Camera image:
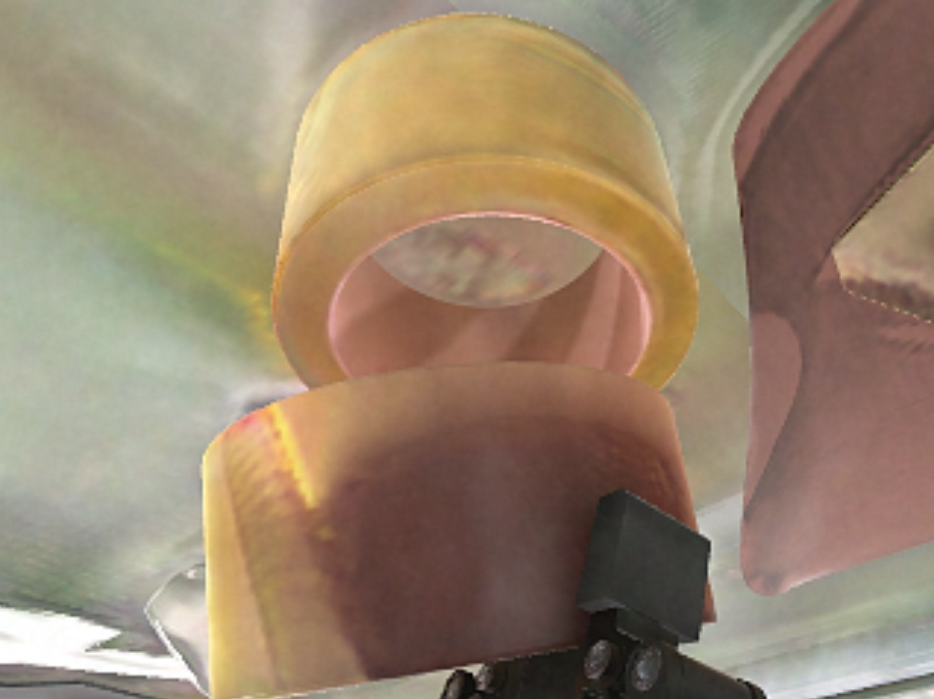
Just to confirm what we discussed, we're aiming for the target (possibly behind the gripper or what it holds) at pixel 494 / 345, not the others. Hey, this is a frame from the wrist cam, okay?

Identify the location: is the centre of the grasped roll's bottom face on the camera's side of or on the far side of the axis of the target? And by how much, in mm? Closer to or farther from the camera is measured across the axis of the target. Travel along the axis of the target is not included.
camera's side, 4.6 mm
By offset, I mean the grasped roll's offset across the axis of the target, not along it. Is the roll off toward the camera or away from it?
toward
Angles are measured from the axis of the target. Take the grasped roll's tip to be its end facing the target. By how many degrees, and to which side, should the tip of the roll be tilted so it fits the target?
5° to the right
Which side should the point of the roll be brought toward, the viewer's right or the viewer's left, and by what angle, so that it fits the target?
The viewer's right, 5°
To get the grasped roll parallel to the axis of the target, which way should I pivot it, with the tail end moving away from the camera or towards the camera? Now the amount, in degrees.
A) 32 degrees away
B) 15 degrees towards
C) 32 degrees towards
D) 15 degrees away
B
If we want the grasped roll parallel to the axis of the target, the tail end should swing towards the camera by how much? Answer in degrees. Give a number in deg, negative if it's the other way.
15
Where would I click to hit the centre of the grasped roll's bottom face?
(453, 458)
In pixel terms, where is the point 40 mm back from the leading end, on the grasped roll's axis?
(476, 638)
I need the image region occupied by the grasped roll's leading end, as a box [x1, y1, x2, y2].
[202, 361, 670, 513]
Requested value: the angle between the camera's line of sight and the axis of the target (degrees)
49 degrees
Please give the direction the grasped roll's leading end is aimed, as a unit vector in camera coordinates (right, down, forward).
[-0.16, -0.96, 0.23]
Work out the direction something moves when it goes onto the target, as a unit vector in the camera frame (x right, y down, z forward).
[-0.10, -0.87, 0.49]
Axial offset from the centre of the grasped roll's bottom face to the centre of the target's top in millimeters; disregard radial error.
37.0 mm
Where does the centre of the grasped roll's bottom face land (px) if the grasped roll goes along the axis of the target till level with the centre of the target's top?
(451, 333)
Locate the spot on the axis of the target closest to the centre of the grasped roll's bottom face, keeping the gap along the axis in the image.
(501, 467)
